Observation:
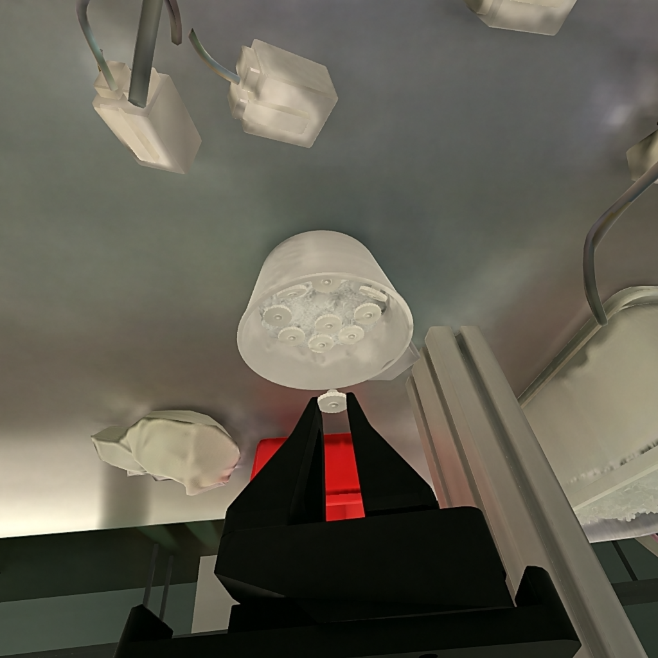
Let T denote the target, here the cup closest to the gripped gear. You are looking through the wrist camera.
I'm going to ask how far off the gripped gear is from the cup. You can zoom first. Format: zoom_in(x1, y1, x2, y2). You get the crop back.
zoom_in(160, 190, 430, 460)
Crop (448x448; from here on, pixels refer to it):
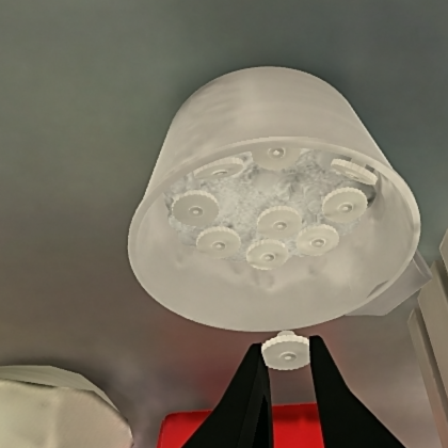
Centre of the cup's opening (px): [276, 253]
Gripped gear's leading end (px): [286, 335]
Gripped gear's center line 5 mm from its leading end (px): [287, 349]
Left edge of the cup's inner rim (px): [140, 270]
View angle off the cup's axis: 51°
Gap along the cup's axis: 28.3 mm
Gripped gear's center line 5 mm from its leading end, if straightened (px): [287, 350]
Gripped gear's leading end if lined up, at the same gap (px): [285, 328]
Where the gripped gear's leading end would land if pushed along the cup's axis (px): [277, 260]
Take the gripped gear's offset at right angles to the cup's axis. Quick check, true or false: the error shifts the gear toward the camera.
False
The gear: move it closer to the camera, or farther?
Closer
